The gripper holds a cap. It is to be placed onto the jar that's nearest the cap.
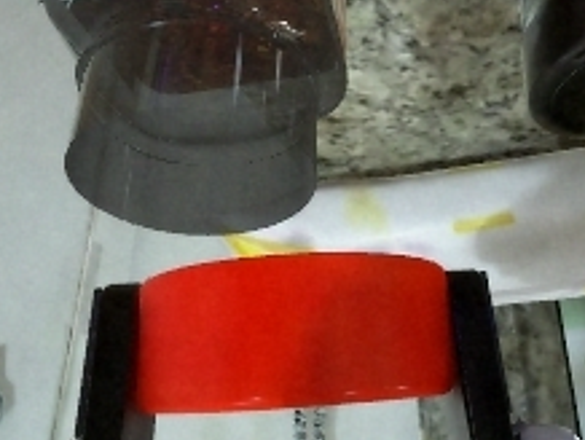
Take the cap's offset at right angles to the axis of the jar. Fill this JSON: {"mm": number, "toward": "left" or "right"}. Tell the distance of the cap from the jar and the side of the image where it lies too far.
{"mm": 20.6, "toward": "right"}

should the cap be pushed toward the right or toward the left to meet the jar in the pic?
toward the left

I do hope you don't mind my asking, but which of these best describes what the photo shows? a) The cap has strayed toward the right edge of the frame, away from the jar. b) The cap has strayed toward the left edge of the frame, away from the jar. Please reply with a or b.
a

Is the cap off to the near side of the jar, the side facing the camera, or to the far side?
near

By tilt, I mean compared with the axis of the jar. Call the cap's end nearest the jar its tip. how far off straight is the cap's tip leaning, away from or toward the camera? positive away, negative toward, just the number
-13°

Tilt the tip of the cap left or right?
Right
